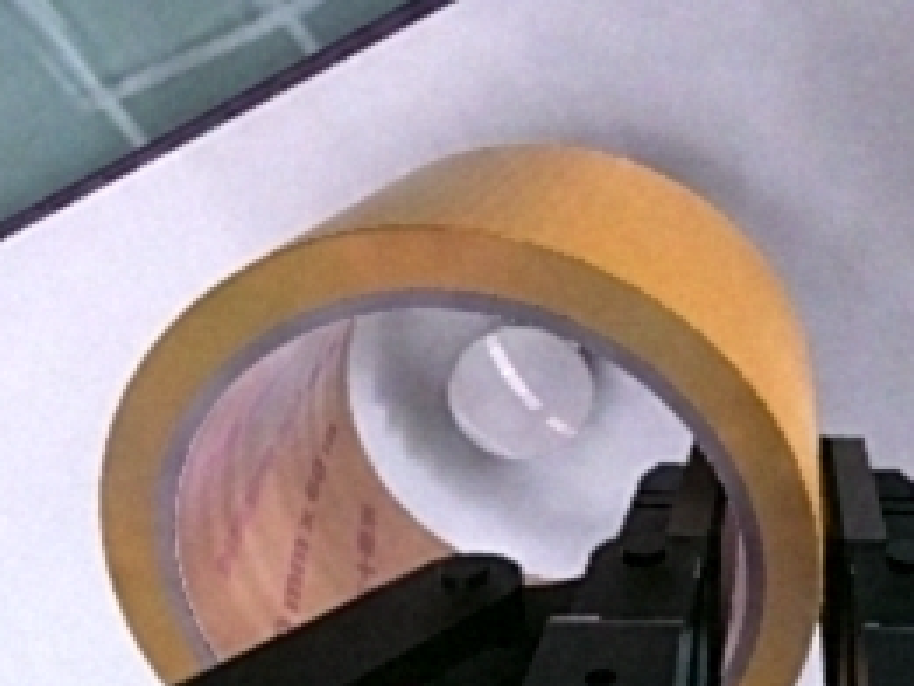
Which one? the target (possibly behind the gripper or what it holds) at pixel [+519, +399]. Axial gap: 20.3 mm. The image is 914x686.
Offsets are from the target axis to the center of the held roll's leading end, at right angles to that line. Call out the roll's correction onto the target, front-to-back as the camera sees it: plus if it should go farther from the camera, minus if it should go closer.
+10 mm
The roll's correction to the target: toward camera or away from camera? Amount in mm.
Away from camera, 10 mm.
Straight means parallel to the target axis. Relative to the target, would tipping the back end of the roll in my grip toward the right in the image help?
Yes
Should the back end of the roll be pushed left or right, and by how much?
Right, 7.3°
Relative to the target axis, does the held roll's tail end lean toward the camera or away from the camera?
Away
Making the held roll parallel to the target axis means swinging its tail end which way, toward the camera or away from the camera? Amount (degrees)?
3.7 deg toward
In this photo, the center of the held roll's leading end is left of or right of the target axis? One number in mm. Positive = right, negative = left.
6
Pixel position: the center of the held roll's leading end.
[554, 402]
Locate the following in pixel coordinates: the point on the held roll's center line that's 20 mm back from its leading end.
[528, 452]
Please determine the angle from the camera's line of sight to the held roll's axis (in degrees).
27.2
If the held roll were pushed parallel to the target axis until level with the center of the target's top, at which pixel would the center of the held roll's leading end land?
[562, 363]
